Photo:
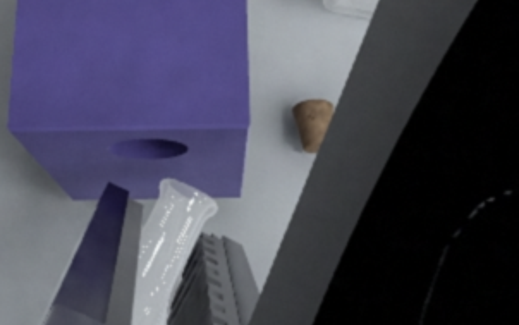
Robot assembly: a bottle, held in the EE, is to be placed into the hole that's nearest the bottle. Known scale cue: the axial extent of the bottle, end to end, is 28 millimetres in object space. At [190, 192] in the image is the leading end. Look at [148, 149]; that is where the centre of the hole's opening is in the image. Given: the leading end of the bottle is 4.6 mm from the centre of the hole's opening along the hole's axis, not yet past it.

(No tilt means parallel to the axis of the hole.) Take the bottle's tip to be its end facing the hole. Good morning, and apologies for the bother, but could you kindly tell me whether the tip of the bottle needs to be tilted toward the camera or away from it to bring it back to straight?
Toward

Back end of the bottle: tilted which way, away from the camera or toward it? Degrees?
Toward the camera, 3°

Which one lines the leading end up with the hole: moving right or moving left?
Left

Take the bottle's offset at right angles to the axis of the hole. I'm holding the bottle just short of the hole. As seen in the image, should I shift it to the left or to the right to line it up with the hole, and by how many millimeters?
To the left, 6.7 mm

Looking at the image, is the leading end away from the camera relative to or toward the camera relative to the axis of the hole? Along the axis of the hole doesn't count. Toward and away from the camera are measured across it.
Away

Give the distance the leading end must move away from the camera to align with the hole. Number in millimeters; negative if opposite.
-9.9

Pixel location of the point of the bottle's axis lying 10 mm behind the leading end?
[162, 247]

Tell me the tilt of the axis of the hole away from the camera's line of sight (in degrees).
75 deg

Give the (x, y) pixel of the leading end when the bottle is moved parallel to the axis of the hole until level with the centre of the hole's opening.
[190, 165]

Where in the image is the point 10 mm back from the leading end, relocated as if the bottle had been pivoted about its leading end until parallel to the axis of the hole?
[191, 254]
